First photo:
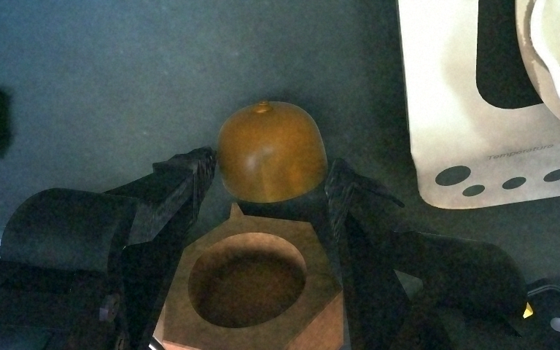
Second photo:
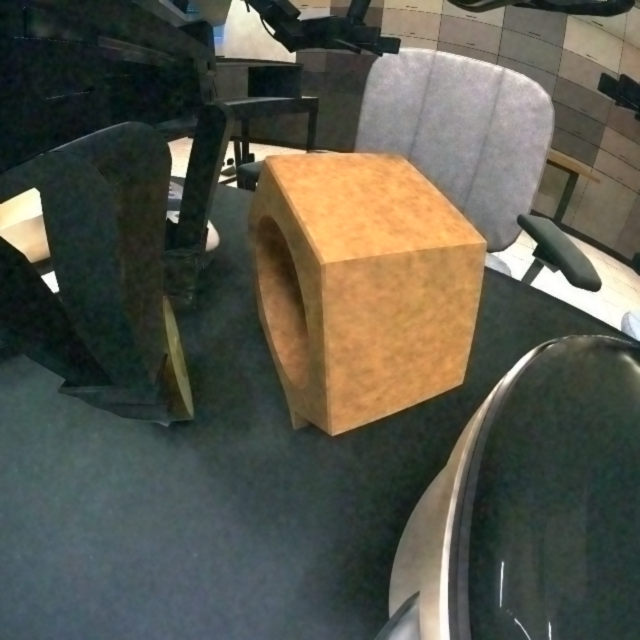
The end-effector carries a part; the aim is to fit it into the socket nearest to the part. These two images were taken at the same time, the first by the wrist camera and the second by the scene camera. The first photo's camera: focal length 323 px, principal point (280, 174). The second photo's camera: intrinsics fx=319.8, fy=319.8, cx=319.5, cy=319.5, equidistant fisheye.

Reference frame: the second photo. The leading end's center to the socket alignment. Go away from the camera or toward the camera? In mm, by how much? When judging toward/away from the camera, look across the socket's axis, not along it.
Toward, 29 mm
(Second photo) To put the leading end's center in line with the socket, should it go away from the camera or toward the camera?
Toward
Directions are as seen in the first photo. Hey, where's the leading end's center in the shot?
(274, 171)
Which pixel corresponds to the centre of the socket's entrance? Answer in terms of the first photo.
(247, 272)
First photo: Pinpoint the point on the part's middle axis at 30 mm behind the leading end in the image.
(264, 106)
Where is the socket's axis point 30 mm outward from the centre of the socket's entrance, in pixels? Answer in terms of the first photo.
(233, 220)
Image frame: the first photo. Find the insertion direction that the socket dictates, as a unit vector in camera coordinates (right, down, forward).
[0.12, 0.82, 0.56]
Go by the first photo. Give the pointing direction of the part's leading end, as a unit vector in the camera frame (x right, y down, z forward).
[0.12, 0.81, 0.58]
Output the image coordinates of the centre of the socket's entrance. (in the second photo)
(277, 302)
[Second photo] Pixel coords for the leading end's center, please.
(181, 355)
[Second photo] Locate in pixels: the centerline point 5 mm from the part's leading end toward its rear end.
(168, 358)
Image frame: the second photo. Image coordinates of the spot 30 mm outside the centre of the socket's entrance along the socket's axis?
(172, 324)
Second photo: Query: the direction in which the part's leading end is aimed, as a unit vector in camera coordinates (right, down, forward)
[0.92, -0.20, 0.34]
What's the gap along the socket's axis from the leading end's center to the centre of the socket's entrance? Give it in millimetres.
33 mm
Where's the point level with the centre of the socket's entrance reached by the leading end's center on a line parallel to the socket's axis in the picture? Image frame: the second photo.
(267, 336)
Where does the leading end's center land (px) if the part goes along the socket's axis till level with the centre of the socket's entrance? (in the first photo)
(283, 226)
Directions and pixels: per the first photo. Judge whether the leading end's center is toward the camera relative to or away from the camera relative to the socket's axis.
Away
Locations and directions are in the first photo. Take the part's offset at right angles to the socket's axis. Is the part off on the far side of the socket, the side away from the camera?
Yes
